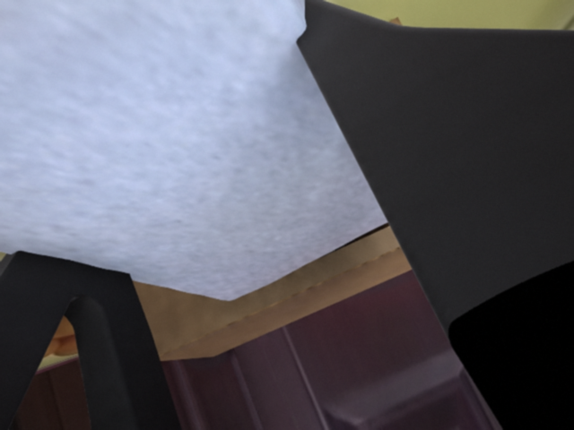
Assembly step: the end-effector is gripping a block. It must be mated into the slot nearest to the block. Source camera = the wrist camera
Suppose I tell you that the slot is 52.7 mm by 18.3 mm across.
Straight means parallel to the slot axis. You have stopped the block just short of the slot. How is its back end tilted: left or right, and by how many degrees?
Left, 6.2°
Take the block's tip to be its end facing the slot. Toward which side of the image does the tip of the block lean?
Right
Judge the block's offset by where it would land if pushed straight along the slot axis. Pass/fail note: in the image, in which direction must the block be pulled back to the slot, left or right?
Left
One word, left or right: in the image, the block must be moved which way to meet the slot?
left
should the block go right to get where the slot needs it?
no
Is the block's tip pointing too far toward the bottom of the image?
Yes
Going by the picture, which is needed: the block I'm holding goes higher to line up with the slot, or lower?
higher
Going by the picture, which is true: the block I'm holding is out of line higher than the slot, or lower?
lower
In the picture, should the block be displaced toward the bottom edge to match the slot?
No
